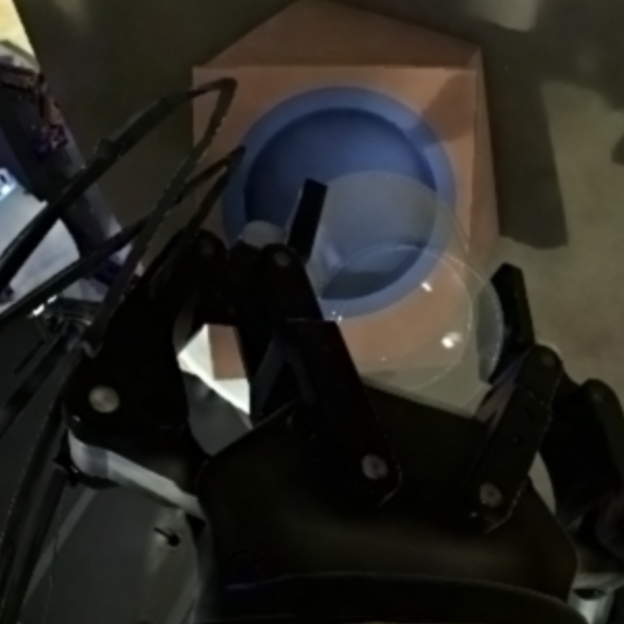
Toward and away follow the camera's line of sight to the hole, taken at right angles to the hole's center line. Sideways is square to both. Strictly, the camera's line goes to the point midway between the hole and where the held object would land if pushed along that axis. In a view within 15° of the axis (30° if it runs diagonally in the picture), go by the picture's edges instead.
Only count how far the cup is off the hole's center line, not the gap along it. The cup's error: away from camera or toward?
Away from the camera.
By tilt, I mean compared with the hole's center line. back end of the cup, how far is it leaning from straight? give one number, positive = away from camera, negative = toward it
-6°
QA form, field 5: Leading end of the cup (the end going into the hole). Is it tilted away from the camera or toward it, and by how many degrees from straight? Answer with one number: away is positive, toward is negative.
6°
